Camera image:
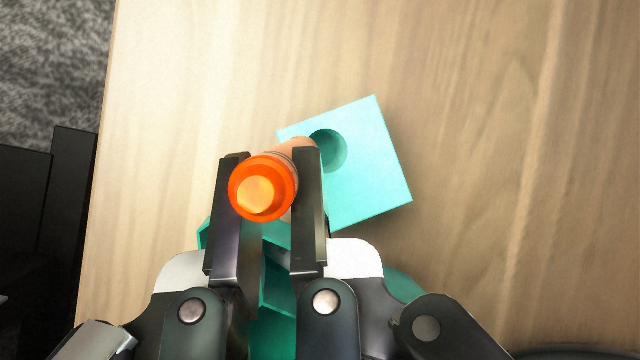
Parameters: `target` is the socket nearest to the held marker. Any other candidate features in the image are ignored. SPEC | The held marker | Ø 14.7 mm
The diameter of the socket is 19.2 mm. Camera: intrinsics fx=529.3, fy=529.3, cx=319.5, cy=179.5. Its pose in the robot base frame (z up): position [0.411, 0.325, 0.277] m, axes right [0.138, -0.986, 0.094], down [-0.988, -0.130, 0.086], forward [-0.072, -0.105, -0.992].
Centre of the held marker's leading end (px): (301, 152)
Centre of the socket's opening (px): (325, 151)
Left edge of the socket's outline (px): (303, 151)
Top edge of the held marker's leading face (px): (301, 135)
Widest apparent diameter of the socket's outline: 45 px
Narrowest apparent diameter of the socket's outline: 44 px
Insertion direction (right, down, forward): [-0.09, -0.09, 0.99]
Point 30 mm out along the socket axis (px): (333, 153)
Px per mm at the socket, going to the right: 2.3
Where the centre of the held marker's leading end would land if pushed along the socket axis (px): (300, 152)
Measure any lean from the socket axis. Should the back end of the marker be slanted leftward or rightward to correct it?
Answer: It should be slanted rightward.
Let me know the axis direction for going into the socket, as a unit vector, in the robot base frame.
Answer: [0.00, 0.00, -1.00]
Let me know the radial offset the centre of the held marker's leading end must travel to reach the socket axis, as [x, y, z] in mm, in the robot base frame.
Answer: [1.9, -10.5, 0.0]
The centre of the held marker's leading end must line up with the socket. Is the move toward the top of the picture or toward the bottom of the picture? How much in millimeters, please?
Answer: 0 mm
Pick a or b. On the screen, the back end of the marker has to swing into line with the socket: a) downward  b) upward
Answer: b
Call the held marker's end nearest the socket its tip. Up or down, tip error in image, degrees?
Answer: Up 2.2°
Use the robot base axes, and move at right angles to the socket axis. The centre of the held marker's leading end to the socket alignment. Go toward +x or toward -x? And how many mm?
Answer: 2 mm +x
